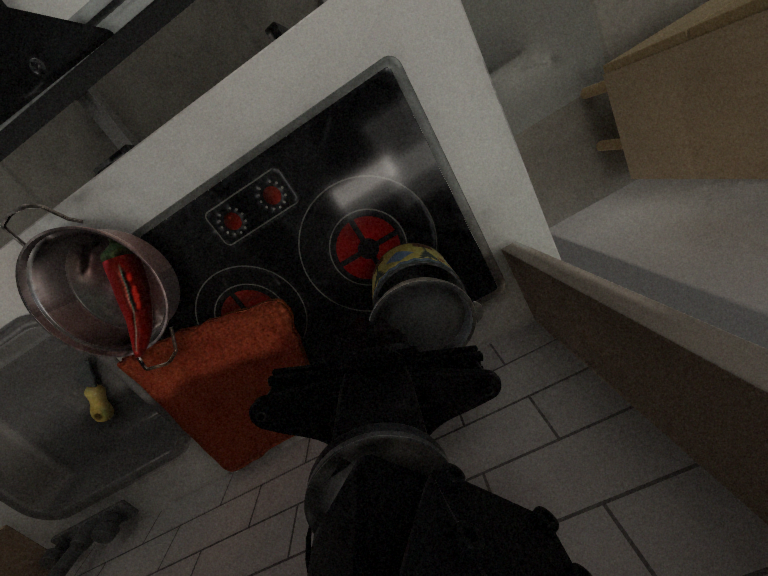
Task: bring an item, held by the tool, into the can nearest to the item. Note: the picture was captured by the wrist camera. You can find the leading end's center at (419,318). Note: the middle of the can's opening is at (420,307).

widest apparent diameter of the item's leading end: 94 px
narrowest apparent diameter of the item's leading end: 75 px
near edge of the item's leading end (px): (406,279)
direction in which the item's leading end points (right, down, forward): [-0.07, -0.50, 0.86]
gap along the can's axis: 12.7 mm
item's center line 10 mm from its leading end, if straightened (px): (422,325)
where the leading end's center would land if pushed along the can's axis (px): (417,309)
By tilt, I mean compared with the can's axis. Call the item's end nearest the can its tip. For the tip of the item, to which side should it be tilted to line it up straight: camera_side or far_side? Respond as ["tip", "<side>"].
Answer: ["tip", "far_side"]
